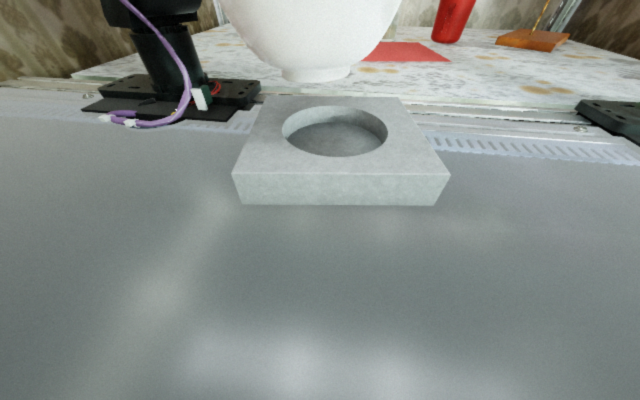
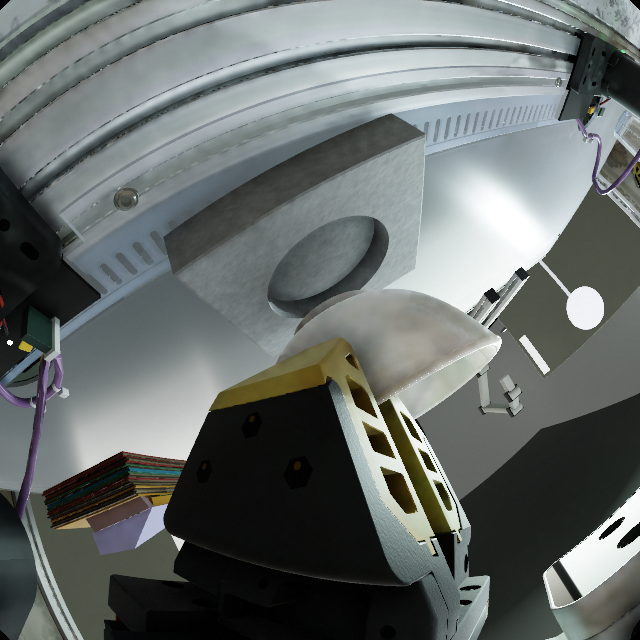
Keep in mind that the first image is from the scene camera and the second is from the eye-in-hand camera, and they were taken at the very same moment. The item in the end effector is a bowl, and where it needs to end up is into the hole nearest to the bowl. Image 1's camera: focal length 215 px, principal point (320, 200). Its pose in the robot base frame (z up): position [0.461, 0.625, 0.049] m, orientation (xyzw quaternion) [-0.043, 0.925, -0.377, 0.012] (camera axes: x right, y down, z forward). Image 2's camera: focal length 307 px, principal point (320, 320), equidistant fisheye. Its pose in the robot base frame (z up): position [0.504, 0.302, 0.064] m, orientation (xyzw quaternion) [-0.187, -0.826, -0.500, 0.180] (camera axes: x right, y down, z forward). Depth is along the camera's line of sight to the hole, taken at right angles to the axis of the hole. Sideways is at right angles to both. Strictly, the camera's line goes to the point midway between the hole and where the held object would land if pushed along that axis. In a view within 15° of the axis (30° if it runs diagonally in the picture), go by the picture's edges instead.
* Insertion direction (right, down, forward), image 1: [-0.01, 0.70, 0.72]
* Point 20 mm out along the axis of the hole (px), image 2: (349, 296)
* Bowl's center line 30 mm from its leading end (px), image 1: (312, 21)
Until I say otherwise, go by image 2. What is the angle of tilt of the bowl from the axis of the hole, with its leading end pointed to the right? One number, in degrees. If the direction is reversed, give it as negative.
2.7
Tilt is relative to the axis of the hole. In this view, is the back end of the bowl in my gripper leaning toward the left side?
Yes
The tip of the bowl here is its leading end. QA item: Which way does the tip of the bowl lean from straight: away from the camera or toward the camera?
The tip leans 3.9° away from the camera.
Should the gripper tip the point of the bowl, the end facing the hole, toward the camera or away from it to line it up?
Toward the camera
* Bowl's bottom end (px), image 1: (315, 74)
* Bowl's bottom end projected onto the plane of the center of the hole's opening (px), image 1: (315, 120)
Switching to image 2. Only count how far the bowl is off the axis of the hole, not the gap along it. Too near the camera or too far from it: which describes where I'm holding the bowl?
Too near the camera.
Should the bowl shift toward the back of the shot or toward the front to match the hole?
Toward the back
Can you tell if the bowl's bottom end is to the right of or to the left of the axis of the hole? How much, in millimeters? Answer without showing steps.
Left, 14 mm
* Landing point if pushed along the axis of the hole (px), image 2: (305, 275)
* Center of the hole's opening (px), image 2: (332, 272)
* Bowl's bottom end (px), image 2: (337, 322)
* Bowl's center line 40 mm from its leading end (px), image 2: (374, 387)
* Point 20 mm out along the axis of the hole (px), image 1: (336, 102)
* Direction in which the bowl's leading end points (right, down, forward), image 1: [0.04, 0.74, 0.67]
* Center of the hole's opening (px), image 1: (334, 127)
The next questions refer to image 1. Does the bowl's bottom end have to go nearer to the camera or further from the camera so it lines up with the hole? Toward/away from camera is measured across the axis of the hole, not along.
Nearer
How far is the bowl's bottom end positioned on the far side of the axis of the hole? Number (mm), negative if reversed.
12
